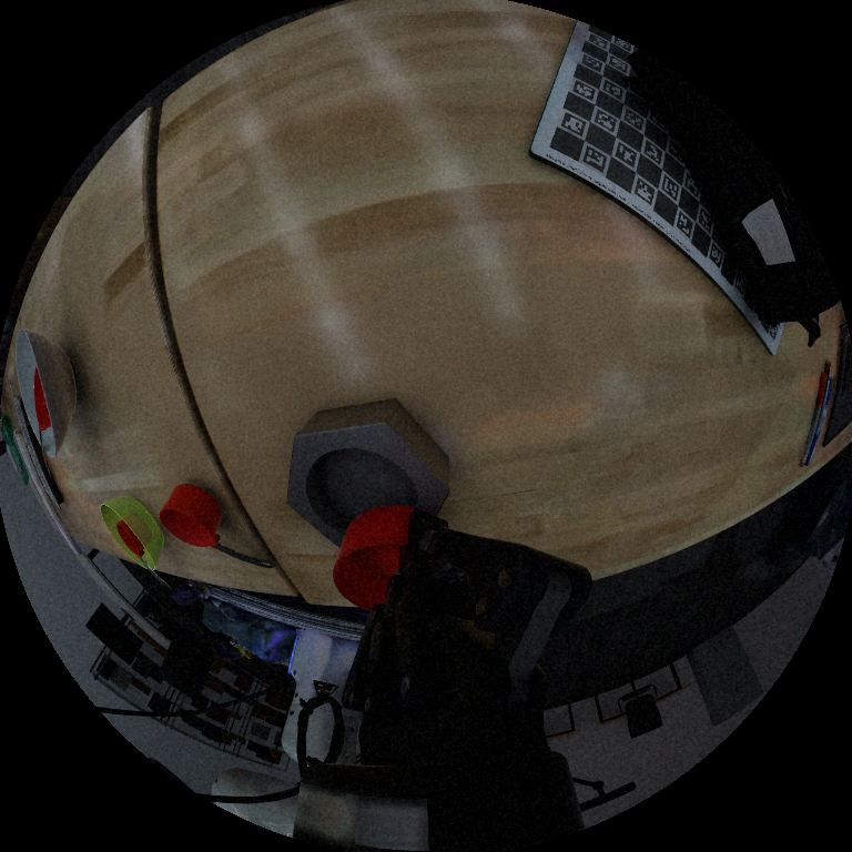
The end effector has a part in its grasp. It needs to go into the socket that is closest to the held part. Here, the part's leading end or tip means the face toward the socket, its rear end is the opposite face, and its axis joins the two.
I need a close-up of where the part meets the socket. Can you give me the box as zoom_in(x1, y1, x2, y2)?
zoom_in(270, 390, 540, 660)
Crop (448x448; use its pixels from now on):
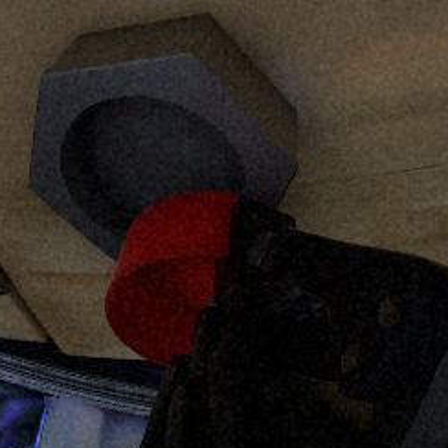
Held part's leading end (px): (213, 255)
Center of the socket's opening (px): (149, 181)
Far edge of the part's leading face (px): (196, 306)
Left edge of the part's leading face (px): (128, 236)
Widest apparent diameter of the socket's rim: 194 px
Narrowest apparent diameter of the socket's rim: 145 px
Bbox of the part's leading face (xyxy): [127, 188, 300, 308]
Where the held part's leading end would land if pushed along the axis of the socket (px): (214, 247)
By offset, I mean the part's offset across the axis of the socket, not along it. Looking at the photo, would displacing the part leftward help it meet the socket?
Yes
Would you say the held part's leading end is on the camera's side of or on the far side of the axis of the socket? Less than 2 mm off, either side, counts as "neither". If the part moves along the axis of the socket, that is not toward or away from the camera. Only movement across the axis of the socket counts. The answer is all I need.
Far side
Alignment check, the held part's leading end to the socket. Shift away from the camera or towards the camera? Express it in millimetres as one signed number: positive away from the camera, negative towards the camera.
-25.6
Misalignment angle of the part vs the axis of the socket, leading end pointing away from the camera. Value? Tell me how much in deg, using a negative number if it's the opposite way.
2
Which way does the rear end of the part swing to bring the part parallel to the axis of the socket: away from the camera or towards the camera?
Away
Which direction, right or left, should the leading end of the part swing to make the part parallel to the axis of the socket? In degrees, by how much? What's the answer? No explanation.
4° right
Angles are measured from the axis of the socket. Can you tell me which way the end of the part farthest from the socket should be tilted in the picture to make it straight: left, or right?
Left
